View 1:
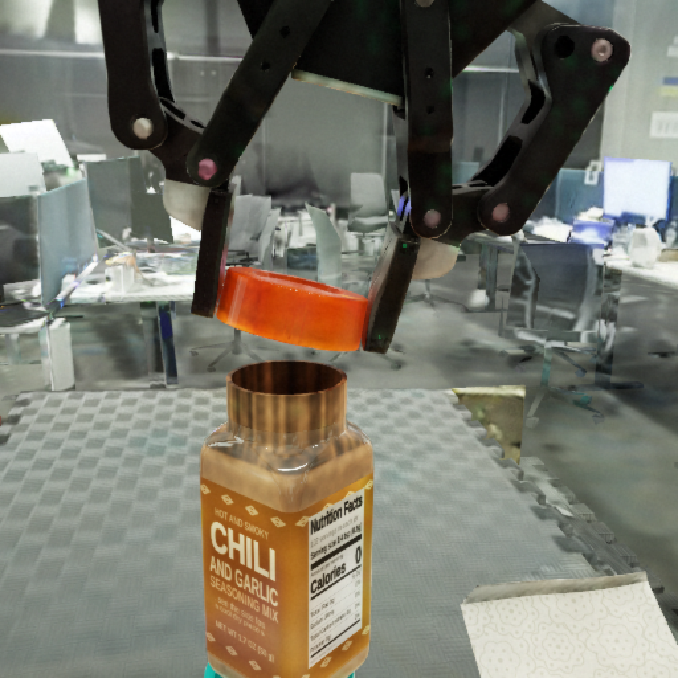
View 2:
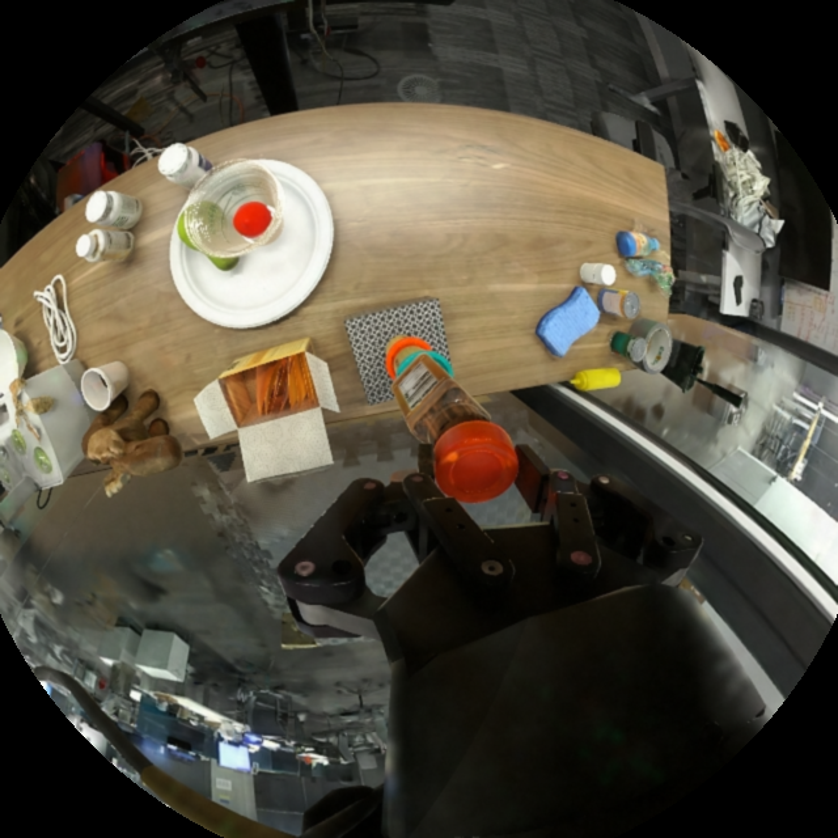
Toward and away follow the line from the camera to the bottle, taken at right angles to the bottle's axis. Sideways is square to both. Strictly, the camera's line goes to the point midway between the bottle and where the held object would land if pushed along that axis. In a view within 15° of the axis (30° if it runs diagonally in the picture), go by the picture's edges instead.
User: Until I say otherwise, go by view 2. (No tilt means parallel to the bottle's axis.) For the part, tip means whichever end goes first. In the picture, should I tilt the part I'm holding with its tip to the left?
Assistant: Yes
